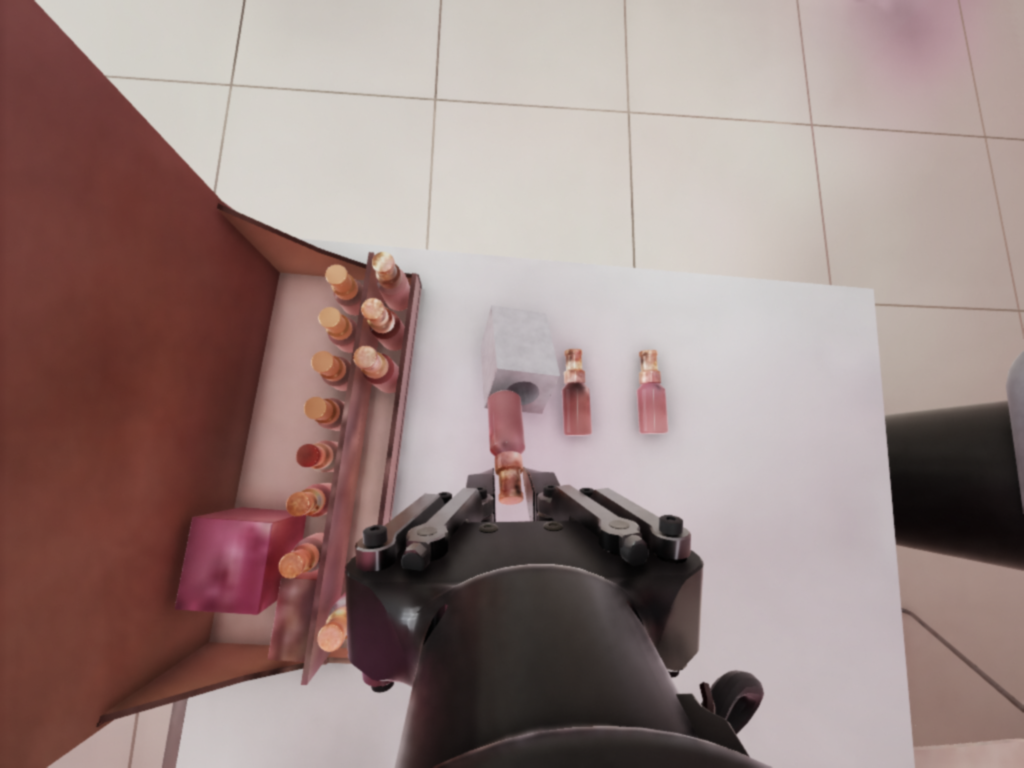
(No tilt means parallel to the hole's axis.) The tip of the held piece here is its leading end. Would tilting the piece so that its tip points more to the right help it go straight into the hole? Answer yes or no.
no

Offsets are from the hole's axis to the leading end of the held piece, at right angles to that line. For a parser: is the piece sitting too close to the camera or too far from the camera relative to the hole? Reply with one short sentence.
It is too close to the camera.

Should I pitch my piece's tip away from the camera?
Yes.

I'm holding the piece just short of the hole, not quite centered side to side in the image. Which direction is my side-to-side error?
Leftward.
